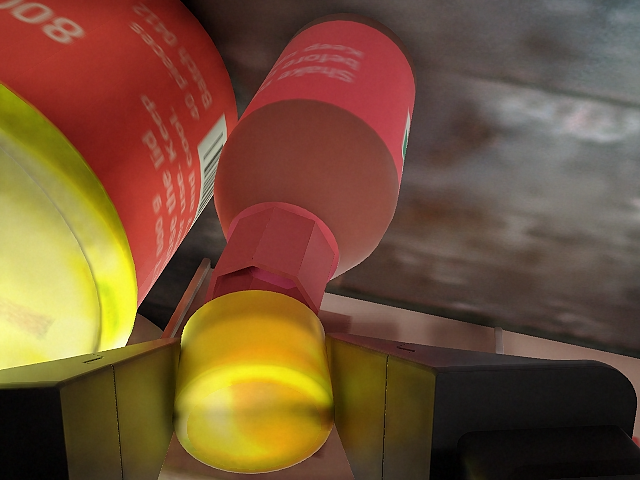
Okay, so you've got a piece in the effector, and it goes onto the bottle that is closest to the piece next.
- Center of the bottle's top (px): [260, 308]
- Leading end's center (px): [254, 339]
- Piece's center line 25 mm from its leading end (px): [254, 422]
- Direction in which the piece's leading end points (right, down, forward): [-0.08, -0.58, 0.81]
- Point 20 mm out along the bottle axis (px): [236, 368]
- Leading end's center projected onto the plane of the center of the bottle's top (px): [259, 324]
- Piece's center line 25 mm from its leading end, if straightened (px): [223, 421]
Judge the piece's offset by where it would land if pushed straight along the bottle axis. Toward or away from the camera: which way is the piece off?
Away from the camera
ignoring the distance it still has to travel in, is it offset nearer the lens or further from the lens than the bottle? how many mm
further from the lens, 5.3 mm
